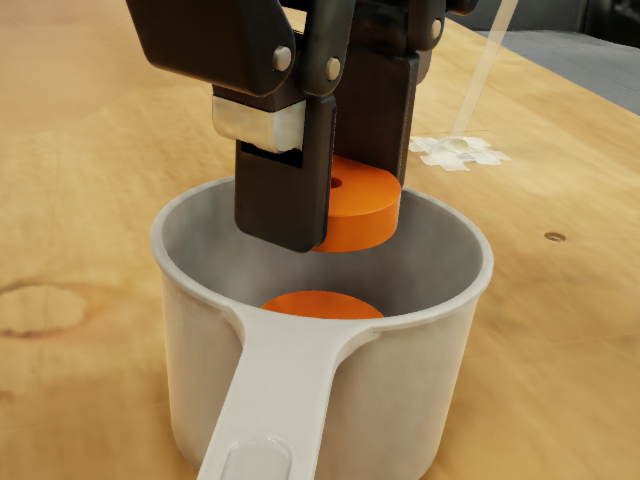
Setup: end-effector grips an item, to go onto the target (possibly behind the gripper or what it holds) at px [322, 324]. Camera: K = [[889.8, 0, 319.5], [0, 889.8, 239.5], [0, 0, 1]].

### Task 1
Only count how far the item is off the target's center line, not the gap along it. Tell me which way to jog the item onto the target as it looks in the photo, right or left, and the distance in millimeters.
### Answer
Right, 1.8 millimeters

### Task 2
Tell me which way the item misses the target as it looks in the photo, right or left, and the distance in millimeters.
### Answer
Left, 1.8 millimeters

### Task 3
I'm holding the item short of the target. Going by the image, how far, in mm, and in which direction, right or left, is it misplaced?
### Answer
1.8 mm, left

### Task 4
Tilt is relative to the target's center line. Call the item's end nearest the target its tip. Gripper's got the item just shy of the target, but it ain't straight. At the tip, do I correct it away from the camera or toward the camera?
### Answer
Toward

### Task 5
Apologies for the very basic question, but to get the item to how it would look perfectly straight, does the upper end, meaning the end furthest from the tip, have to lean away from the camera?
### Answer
Yes
